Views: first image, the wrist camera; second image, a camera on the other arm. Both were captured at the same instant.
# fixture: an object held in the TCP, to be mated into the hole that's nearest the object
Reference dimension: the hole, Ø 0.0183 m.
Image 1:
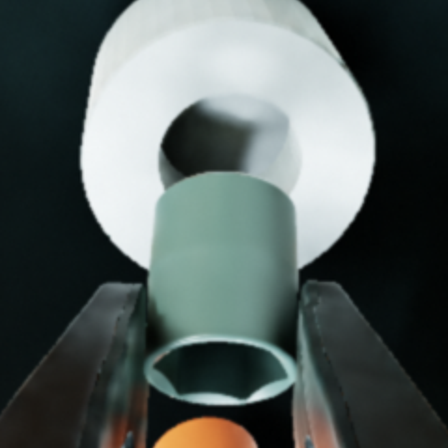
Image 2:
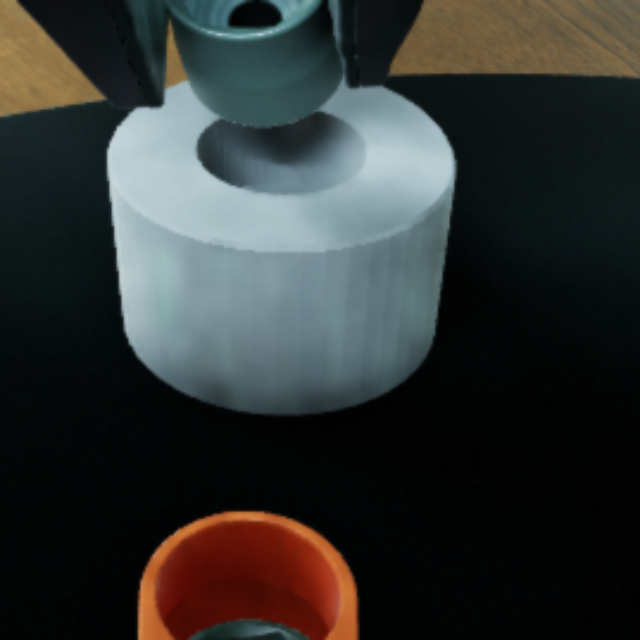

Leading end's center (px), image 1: (225, 209)
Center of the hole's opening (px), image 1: (230, 160)
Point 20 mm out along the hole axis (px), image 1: (248, 240)
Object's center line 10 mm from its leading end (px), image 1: (223, 290)
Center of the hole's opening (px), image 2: (281, 148)
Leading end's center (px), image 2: (266, 65)
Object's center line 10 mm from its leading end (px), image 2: (255, 19)
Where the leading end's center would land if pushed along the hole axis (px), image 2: (266, 151)
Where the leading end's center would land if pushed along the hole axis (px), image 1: (217, 166)
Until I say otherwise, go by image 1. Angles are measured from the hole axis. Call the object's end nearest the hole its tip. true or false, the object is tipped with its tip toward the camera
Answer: true
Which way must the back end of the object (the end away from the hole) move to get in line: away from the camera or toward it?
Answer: Toward it
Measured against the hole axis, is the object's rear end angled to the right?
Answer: No
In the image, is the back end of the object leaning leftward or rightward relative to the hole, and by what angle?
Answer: Leftward, 11°
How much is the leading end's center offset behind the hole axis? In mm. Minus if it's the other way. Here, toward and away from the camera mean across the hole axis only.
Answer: 0
